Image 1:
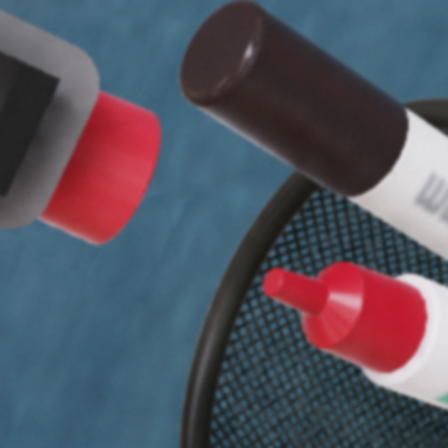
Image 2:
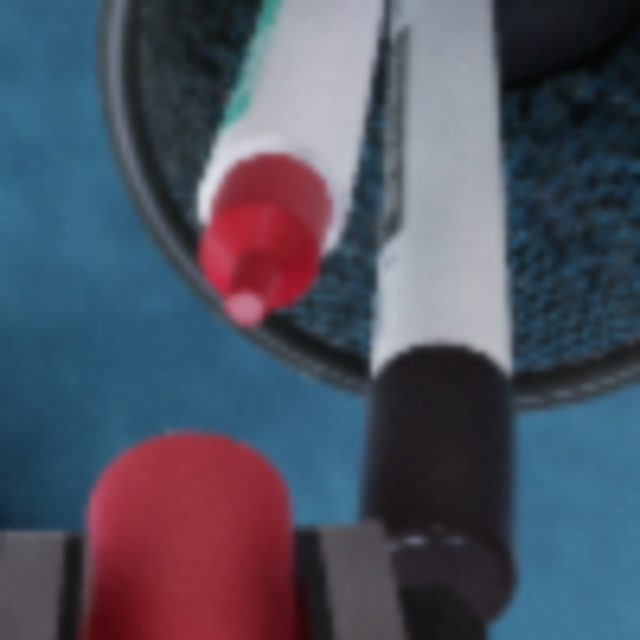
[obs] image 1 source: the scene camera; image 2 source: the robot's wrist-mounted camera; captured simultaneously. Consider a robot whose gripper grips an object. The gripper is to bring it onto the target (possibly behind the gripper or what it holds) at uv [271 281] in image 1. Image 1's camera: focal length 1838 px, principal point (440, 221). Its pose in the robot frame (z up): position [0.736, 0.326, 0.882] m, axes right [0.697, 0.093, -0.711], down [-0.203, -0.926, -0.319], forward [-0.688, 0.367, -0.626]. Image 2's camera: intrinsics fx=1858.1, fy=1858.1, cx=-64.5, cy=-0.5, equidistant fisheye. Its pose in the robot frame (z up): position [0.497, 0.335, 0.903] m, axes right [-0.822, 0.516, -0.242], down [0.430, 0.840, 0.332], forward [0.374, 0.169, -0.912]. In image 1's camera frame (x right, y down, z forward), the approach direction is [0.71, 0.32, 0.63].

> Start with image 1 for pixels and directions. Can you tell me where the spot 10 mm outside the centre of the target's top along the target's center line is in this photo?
(211, 258)

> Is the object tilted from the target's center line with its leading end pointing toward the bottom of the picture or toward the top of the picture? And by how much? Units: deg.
Down, 1°

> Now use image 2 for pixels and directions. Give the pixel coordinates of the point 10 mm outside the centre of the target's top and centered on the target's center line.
(235, 359)

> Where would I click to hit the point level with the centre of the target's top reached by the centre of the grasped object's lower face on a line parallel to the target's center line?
(224, 354)

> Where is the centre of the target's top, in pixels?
(246, 308)

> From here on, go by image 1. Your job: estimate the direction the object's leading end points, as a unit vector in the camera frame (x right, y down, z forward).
[0.78, 0.37, 0.51]

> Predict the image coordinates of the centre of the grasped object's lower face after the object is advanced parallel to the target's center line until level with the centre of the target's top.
(296, 248)

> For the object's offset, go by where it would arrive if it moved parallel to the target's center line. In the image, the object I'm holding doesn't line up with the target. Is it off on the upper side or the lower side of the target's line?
upper

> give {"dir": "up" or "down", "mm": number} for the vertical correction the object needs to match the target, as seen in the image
{"dir": "down", "mm": 5.2}

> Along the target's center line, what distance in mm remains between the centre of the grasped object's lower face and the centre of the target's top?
27.7 mm

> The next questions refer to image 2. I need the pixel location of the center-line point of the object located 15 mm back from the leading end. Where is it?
(192, 624)

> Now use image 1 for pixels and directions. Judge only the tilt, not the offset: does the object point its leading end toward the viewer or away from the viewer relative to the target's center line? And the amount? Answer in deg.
Toward, 8°

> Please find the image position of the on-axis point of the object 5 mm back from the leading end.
(87, 162)

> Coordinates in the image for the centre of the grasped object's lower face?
(123, 178)

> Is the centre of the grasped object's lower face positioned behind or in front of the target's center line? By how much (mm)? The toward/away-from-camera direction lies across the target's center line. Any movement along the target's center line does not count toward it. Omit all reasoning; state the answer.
In front, 2.5 mm

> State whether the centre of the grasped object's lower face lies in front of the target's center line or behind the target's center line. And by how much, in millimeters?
In front, 2.5 mm

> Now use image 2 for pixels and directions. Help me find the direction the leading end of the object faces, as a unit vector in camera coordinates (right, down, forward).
[0.10, -0.35, 0.93]

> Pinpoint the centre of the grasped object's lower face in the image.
(189, 514)

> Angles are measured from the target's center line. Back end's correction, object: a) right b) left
b

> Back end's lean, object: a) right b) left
a

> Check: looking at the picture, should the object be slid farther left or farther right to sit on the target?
Farther right

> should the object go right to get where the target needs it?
yes
